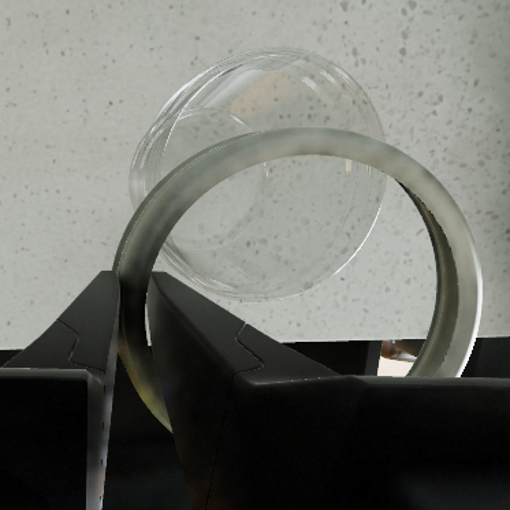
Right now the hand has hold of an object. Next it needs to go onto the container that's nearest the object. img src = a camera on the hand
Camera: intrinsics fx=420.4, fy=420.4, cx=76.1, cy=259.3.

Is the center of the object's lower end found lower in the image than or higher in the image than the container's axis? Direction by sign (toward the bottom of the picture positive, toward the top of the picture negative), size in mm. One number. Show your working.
Leading end at [272, 298], container at [275, 181]
Gap along the axis ≈ 26.7 mm
Pushed straight on, it lands at [227, 277]
Its miss has a component of 103.5 px toward the bottom of the picture
Scale that way ≈ 3.06 px/mm
Offset = 103.5 / 3.06 = 33.8 mm
So: +33.8
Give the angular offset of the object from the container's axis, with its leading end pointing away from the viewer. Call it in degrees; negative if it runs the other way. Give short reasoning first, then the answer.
If it were straight, the object would be seen about 35° from end-on
It's seen about 27° from end-on
Its rear end leans 35 - 27 = 8° toward the viewer, so its leading end points away from the viewer
So: +8
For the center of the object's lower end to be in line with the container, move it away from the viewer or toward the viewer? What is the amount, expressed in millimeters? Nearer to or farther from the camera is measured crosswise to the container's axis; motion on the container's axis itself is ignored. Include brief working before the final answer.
Leading end at [272, 298], container at [275, 181]
Gap along the axis ≈ 26.7 mm
Pushed straight on, it lands at [227, 277]
Its miss has a component of 21.2 px toward the viewer
Scale that way ≈ 2.8 px/mm
Offset = 21.2 / 2.8 = 7.6 mm
So: 7.6 mm away
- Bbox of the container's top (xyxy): [153, 46, 390, 302]
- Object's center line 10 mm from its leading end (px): [289, 307]
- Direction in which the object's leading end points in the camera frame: [0.03, -0.14, 0.99]
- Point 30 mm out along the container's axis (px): [342, 181]
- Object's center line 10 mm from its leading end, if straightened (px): [295, 309]
